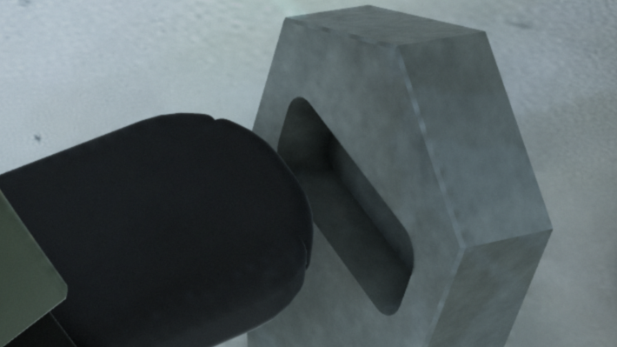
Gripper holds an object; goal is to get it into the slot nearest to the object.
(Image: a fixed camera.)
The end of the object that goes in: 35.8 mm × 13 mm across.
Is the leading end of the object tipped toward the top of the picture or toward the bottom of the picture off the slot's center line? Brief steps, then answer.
Leading end at (289, 184)
30 mm back along its center line: (117, 254)
If it were straight, that would be at (117, 217)
The difference has a component of 35.7 px toward the bottom of the picture
At about 6.7 px/mm, that's 35.7 / 6.7 = 5.3 mm
Its back end leans asin(5.3 / 30) = 10° that way, so its leading end points toward the top of the picture
=> up
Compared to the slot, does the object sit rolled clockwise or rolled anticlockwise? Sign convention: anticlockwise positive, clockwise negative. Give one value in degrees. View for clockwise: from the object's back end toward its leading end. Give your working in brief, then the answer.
Across its leading end, its midline runs from (259, 144) to (320, 225)
Matched to the slot, that would run from (258, 146) to (320, 223)
So it's rolled about 3° clockwise
=> -3
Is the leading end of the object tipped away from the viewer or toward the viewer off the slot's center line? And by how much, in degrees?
8 deg toward
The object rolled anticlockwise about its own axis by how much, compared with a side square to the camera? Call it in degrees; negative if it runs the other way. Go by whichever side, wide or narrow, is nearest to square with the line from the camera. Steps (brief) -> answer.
Across its leading end, its midline runs from (259, 144) to (320, 225)
Square to the camera, that would run from (266, 128) to (311, 240)
So it's rolled about 35° anticlockwise
=> +35
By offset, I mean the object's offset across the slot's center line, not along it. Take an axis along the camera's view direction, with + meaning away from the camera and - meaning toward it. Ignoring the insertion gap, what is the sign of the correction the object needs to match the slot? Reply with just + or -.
+
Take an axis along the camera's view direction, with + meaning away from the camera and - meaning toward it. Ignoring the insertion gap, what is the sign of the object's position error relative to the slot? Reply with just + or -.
-
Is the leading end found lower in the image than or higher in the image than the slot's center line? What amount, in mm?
4.7 mm higher
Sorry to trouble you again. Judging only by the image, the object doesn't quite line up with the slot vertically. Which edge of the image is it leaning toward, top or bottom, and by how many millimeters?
Top, 4.7 mm
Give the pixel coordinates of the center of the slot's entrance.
(342, 204)
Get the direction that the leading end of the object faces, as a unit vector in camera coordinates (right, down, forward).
[0.86, -0.34, 0.37]
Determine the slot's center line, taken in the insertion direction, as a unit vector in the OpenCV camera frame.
[0.86, -0.15, 0.49]
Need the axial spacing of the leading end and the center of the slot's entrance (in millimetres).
11.5
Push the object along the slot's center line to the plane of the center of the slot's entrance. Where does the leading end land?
(350, 172)
